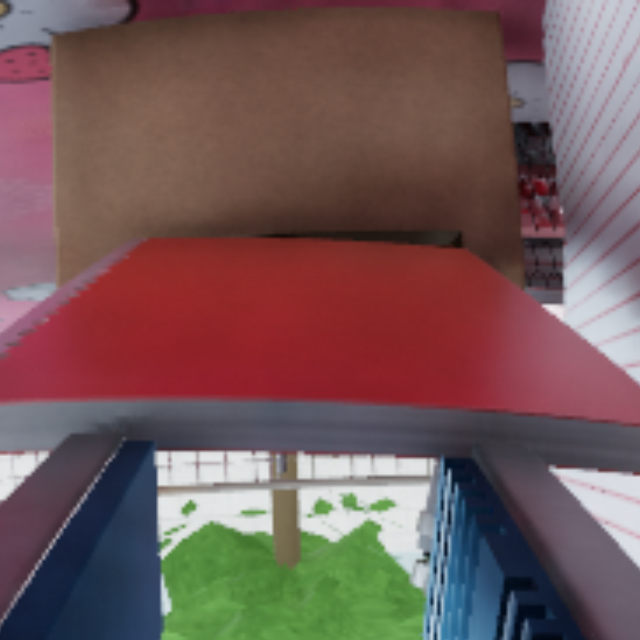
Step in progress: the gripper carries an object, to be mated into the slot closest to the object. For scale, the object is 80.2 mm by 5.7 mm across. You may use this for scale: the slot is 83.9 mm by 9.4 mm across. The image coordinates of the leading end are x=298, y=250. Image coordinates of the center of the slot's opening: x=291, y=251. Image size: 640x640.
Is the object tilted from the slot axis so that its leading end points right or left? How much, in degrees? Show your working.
Leading end at x=298, y=250
50 mm back along its center line: x=299, y=285
If it were straight, that would be at x=300, y=193
The difference has a component of 0.8 px left
At about 5.56 px/mm, that's 0.8 / 5.56 = 0.1 mm
Its rear end leans asin(0.1 / 50) = 0° that way
=> 0°
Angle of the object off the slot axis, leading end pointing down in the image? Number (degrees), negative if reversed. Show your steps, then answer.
Leading end at x=298, y=250
50 mm back along its center line: x=299, y=285
If it were straight, that would be at x=300, y=193
The difference has a component of 88.2 px down in the image
At about 5.18 px/mm, that's 88.2 / 5.18 = 17.0 mm
Its rear end leans asin(17.0 / 50) = 20° that way, so its leading end points up in the image
=> -20
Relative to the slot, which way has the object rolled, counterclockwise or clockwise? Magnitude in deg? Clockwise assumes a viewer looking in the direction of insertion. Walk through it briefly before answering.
Across its leading end, its midline runs from x=130, y=250 to x=465, y=260
Matched to the slot, that would run from x=130, y=263 to x=465, y=247
So it's rolled about 5° clockwise
=> 5° clockwise
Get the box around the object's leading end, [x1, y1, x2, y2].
[129, 239, 466, 271]
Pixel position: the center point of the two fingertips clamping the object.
x=296, y=540
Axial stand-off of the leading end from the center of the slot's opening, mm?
Can't tell exactly when looking along the axis: about 0 to 18 mm. A side view would settle it.
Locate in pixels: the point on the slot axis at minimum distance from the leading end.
x=291, y=248
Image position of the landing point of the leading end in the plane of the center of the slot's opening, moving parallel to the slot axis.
x=297, y=253
